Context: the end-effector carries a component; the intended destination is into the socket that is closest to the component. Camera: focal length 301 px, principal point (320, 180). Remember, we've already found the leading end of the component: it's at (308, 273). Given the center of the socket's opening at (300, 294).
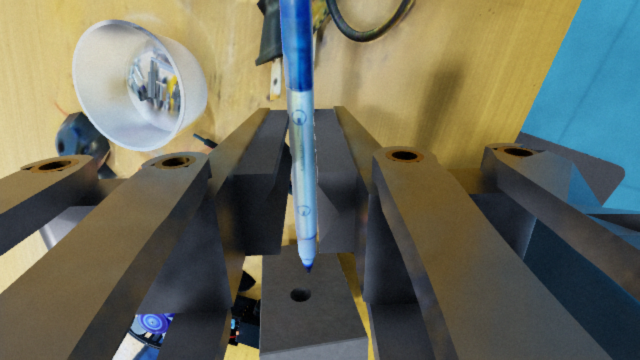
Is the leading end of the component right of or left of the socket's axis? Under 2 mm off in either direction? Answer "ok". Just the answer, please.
Right

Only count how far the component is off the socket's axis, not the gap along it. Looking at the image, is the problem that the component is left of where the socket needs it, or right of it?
It's right of it.

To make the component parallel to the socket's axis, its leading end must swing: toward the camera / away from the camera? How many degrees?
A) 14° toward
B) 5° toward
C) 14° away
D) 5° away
A

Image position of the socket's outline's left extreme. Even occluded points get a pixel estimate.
(290, 295)

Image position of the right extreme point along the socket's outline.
(311, 293)

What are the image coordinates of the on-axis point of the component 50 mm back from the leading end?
(305, 194)

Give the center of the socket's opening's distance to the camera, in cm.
16.9 cm

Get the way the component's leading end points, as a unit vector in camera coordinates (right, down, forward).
[0.01, 0.84, 0.55]

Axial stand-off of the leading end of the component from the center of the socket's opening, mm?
12 mm

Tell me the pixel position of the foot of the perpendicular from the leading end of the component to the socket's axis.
(299, 275)

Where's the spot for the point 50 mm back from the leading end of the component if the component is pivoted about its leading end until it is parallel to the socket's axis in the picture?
(304, 182)

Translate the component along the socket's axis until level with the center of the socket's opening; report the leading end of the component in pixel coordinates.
(309, 292)

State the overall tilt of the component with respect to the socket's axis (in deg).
14°
